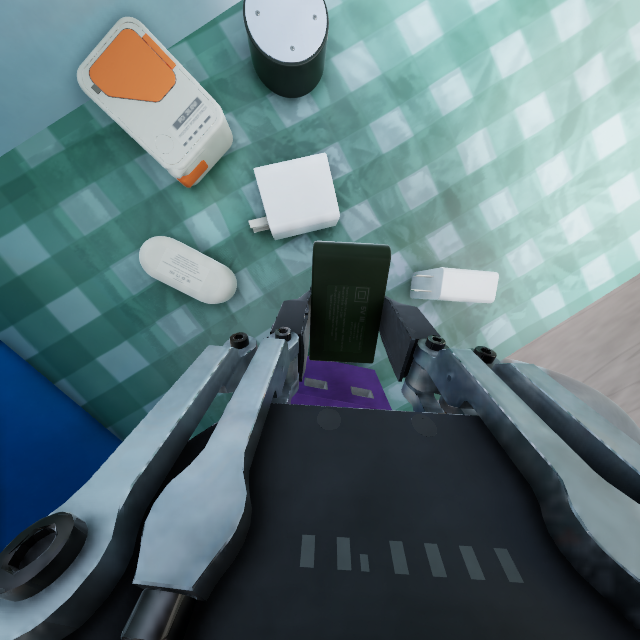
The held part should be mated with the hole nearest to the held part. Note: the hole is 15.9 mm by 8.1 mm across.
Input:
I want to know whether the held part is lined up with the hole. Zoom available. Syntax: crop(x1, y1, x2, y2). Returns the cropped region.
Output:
crop(280, 290, 410, 420)
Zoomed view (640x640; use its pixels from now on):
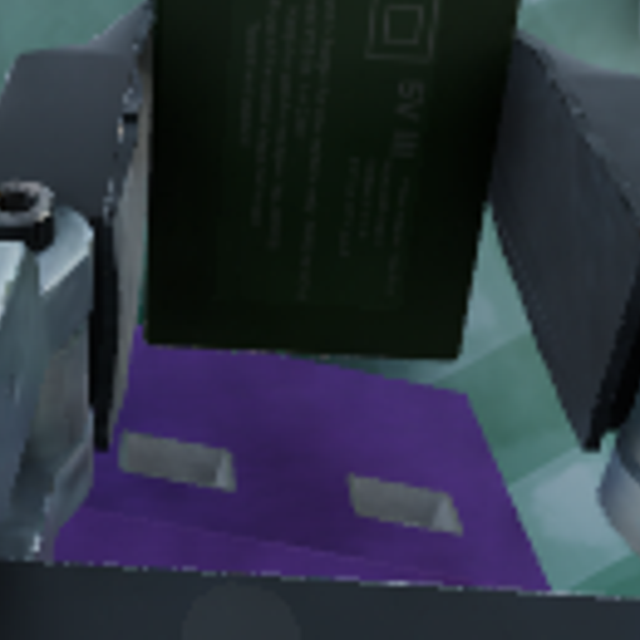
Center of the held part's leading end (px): (277, 345)
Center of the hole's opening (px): (177, 460)
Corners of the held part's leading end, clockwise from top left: (229, 331), (323, 336), (327, 360), (229, 354)
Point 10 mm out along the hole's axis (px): (193, 409)
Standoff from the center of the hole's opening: 24.3 mm
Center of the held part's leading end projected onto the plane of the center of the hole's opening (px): (232, 472)
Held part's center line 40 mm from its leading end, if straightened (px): (366, 98)
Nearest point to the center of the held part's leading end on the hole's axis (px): (219, 332)

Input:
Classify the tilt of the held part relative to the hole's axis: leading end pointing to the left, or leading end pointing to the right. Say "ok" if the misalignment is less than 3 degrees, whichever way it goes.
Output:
Right

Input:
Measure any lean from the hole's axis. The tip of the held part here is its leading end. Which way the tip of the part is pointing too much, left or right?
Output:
It points too much to the right.

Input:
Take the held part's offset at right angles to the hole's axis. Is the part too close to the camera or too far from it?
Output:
Too far

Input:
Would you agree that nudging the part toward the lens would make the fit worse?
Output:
No

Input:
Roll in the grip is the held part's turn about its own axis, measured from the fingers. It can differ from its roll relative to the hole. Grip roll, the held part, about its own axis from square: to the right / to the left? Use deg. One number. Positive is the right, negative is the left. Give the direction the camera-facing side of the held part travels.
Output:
+1

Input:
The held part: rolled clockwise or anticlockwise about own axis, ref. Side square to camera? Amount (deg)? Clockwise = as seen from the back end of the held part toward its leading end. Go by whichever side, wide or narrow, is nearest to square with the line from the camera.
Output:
Anticlockwise, 6 degrees
